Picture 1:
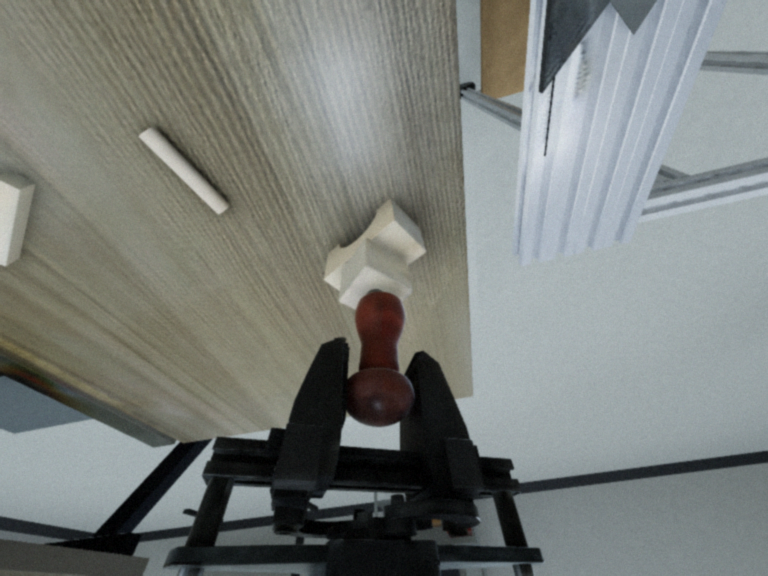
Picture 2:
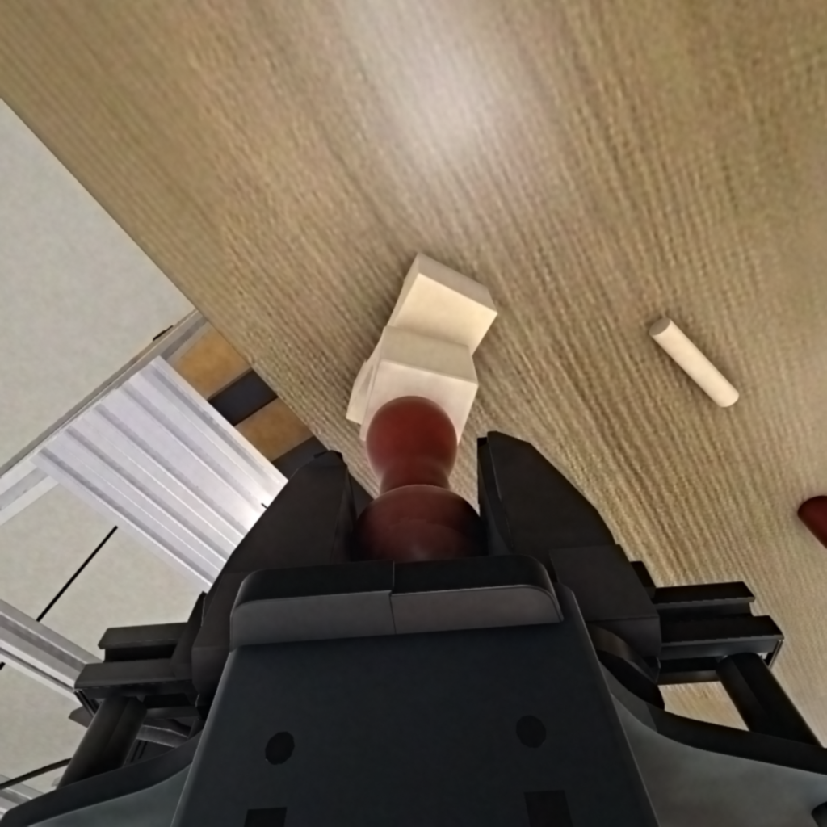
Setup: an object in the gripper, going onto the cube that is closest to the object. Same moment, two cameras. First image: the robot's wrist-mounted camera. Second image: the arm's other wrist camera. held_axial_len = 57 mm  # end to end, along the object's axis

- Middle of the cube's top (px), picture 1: [375, 296]
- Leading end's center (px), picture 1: [380, 307]
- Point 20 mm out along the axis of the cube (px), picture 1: [376, 325]
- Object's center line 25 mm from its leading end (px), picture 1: [379, 348]
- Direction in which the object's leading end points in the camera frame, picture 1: [0.01, -0.68, 0.74]
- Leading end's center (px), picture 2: [410, 432]
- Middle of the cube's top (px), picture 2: [418, 414]
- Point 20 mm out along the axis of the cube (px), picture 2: [418, 453]
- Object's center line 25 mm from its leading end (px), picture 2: [414, 484]
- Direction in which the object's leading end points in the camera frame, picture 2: [-0.04, -0.46, 0.88]
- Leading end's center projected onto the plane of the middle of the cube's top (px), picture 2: [410, 416]
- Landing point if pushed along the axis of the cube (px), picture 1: [379, 296]

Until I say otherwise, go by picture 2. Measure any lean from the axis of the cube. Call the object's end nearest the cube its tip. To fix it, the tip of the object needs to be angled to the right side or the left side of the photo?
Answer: It needs to be angled to the right side.

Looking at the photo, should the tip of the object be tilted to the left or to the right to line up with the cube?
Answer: To the right.

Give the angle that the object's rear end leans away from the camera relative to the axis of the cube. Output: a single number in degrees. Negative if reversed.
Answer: -3

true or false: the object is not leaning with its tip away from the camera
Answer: false

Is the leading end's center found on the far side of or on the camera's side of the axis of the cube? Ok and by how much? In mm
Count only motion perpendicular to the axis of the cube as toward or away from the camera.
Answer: 1 mm to the far side

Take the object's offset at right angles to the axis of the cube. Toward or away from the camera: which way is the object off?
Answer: Away from the camera

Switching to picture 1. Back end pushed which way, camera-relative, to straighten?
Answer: Toward the camera.

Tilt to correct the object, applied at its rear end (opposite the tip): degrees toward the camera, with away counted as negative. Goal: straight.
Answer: 2°
